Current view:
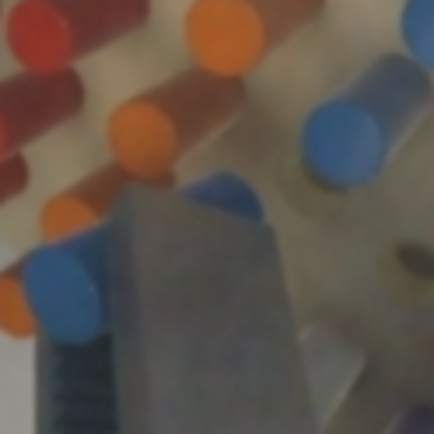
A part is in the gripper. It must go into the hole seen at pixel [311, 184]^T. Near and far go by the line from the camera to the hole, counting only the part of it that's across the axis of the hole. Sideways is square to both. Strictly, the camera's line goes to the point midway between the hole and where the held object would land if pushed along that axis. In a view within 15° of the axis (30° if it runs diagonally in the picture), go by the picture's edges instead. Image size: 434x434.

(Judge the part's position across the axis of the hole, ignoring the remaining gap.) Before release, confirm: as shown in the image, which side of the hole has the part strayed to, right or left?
Left
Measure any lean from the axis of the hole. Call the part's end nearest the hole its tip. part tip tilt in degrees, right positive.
10
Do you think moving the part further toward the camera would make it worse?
Yes
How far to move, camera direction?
7 mm away from the camera.
